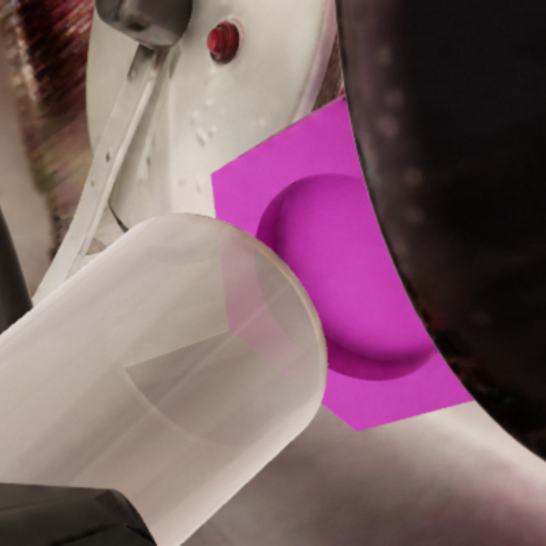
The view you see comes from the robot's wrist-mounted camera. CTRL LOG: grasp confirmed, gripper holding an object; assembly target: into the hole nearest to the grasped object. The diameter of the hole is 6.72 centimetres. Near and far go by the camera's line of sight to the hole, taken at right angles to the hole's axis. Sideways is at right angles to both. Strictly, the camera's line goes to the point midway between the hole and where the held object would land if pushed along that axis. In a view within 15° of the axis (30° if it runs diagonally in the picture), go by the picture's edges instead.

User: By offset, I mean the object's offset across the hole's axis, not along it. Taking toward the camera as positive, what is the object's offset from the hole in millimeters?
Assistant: 21 mm

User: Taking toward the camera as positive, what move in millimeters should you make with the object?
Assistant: -21 mm

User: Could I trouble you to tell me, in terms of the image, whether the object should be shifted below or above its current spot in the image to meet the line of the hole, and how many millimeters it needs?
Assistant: Below, 12 mm

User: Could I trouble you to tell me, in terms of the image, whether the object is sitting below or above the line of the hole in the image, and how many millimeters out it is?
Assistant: Above, 12 mm

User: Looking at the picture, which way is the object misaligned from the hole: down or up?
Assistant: Up

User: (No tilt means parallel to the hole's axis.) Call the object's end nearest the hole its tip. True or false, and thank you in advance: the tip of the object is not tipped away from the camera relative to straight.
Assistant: False

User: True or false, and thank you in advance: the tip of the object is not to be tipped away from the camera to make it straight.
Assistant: True
